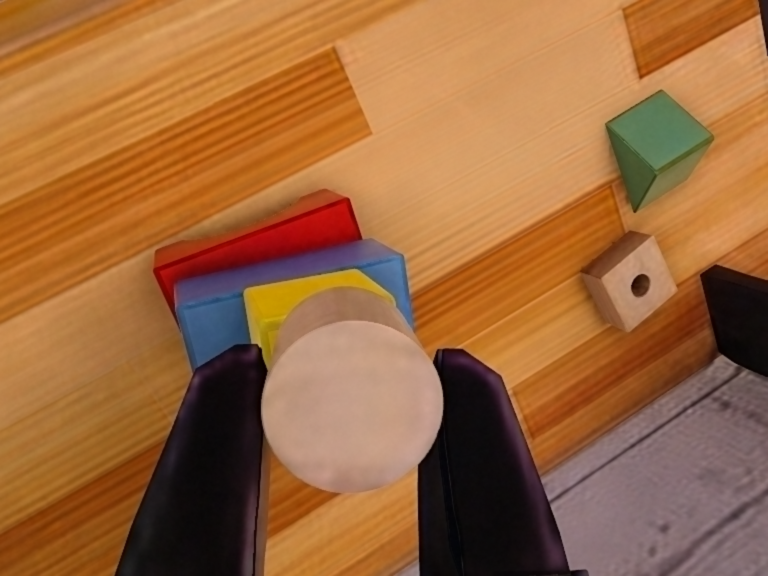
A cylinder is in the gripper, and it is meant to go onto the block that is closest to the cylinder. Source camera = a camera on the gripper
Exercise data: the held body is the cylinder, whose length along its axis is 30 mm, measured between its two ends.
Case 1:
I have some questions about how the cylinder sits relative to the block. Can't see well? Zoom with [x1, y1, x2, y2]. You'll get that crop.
[140, 160, 510, 530]
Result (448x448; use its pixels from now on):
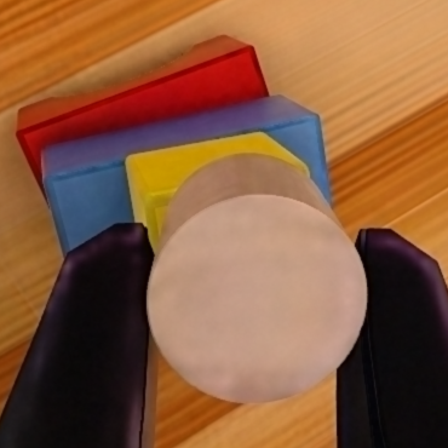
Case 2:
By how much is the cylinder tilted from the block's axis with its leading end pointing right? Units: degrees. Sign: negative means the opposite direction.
13
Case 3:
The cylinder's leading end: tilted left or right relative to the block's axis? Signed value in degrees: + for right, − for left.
13
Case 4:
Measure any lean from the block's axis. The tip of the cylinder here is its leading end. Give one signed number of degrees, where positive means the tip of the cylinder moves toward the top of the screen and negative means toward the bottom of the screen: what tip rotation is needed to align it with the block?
5
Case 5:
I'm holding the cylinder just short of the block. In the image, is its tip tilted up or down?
Down
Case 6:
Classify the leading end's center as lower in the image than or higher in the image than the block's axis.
higher
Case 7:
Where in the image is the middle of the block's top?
(239, 256)
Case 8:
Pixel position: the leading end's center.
(248, 235)
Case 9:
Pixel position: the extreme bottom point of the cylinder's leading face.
(249, 315)
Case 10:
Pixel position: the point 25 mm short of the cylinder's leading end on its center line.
(256, 289)
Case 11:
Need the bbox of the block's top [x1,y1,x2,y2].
[143, 165, 324, 347]
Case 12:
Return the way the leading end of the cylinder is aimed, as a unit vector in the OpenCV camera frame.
[-0.11, -0.18, 0.98]
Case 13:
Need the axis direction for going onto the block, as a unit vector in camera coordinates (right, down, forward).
[-0.33, -0.24, 0.91]
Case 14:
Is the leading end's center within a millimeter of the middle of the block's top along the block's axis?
no
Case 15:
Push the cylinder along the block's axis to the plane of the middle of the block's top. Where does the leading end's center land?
(235, 219)
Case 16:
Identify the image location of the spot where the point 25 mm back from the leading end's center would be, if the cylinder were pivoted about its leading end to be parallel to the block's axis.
(297, 298)
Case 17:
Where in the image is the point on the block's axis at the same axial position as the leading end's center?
(251, 274)
